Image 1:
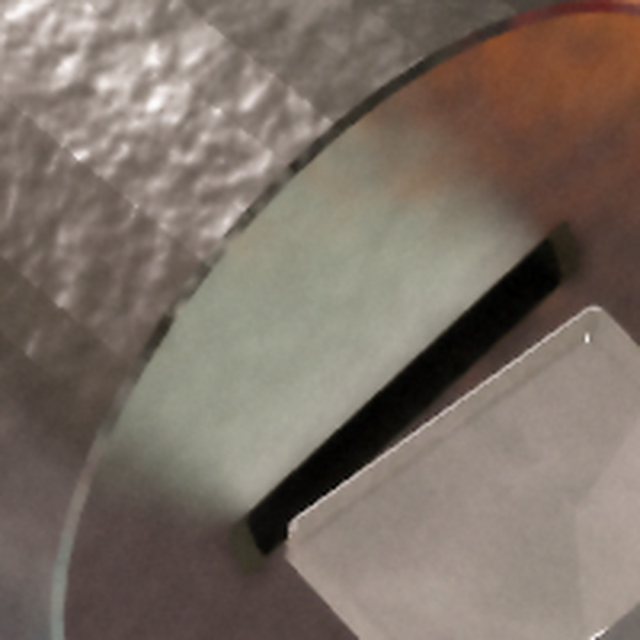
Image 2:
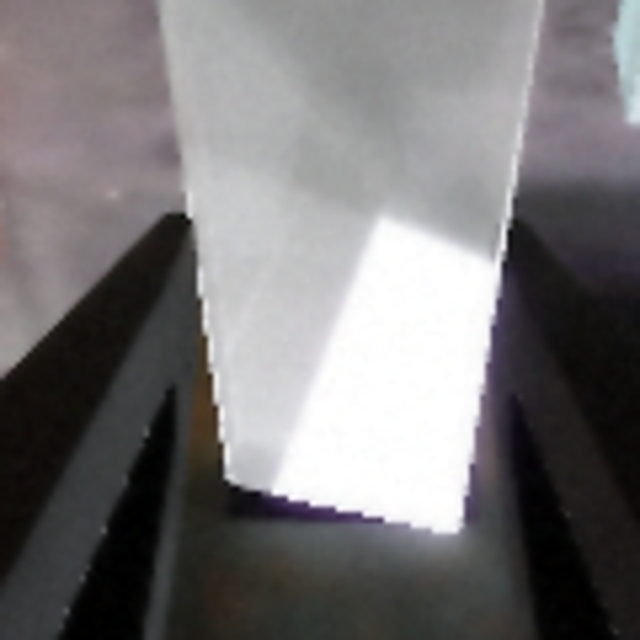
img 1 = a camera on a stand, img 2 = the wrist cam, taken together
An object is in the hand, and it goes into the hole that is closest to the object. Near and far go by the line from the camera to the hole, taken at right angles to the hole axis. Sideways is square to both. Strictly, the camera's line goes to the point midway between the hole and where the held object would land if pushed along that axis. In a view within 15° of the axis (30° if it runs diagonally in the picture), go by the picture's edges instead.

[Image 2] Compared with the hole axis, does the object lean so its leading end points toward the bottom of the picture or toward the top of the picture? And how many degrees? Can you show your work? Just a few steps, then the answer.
Leading end at x=344, y=488
50 mm back along its center line: x=345, y=279
If it were straight, that would be at x=303, y=384
The difference has a component of 106.6 px toward the top of the picture
At about 11.17 px/mm, that's 106.6 / 11.17 = 9.5 mm
Its tail end leans asin(9.5 / 50) = 11° that way, so its leading end points toward the bottom of the picture
So: down, 11 deg
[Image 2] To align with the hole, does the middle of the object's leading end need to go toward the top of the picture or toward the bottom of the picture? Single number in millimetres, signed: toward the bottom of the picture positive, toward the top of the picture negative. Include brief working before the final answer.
Leading end at x=344, y=488, hole at x=345, y=491
Gap along the axis ≈ 3.7 mm
Pushed straight in, it lands at x=347, y=493
Its miss has a component of 2.7 px toward the bottom of the picture
Scale that way ≈ 9.07 px/mm
Offset = 2.7 / 9.07 = 0.3 mm
So: -0.3
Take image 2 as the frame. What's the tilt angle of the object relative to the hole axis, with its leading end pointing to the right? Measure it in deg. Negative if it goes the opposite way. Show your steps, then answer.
Leading end at x=344, y=488
50 mm back along its center line: x=345, y=279
If it were straight, that would be at x=303, y=384
The difference has a component of 41.4 px to the right
At about 10.38 px/mm, that's 41.4 / 10.38 = 4.0 mm
Its tail end leans asin(4.0 / 50) = 5° that way, so its leading end points to the left
So: -5
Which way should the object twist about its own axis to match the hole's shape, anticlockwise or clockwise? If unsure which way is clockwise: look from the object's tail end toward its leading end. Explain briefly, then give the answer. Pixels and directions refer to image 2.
Across its leading end, its midline runs from x=233, y=464 to x=460, y=513
Matched to the hole, that would run from x=229, y=484 to x=460, y=492
So it's rolled about 9° clockwise
So: anticlockwise
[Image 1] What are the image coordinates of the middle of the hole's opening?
x=406, y=397
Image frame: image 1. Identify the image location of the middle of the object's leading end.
x=439, y=425
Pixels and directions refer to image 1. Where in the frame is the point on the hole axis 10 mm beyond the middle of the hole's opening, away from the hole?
x=502, y=476
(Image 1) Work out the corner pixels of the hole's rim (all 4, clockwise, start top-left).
x=244, y=518, x=550, y=235, x=563, y=280, x=262, y=560
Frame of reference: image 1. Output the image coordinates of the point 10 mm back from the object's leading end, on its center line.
x=531, y=524
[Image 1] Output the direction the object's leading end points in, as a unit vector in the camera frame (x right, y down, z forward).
[-0.65, -0.70, 0.31]
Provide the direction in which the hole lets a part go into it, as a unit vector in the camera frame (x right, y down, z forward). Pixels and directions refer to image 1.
[-0.68, -0.57, 0.47]
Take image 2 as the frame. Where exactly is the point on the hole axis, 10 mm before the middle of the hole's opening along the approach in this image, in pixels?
x=339, y=475
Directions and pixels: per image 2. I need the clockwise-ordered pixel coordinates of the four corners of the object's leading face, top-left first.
x=238, y=444, x=462, y=491, x=458, y=535, x=228, y=485
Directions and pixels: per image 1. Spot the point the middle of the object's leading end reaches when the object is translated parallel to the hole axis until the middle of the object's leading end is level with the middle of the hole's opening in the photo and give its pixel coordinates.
x=404, y=397
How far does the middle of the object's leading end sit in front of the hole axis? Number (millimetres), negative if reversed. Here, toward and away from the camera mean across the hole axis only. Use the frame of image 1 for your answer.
0.3
